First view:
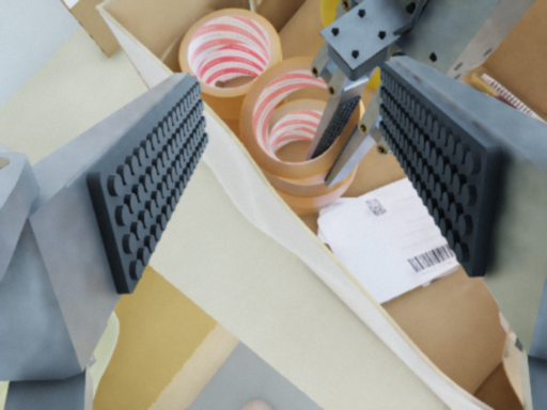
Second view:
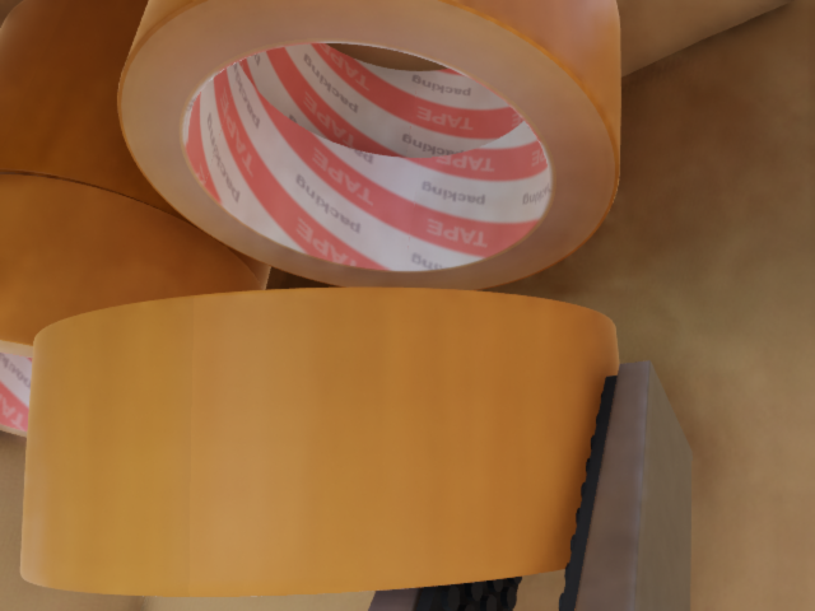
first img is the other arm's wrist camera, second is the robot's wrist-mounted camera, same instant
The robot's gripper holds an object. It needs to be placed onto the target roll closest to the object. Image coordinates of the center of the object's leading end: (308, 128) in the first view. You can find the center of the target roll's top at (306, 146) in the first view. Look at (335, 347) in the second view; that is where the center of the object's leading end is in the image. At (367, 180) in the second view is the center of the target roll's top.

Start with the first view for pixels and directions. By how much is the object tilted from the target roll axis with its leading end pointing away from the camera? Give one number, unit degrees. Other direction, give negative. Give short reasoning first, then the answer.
Leading end at (308, 128)
30 mm back along its center line: (299, 118)
If it were straight, that would be at (308, 112)
The difference has a component of 5.7 px towards the camera
At about 1.12 px/mm, that's 5.7 / 1.12 = 5.1 mm
Its rear end leans asin(5.1 / 30) = 10° that way, so its leading end points away from the camera
Answer: 10
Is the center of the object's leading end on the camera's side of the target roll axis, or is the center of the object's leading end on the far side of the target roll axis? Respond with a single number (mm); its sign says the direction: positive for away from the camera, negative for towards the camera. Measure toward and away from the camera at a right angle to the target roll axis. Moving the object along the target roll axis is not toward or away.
0.1
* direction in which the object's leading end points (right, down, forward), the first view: [0.32, 0.10, 0.94]
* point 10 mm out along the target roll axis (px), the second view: (359, 220)
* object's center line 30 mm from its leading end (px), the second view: (338, 515)
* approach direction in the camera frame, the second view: [0.13, -0.89, 0.45]
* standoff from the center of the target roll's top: 38.8 mm
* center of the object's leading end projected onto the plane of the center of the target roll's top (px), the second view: (366, 176)
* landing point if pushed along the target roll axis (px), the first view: (308, 146)
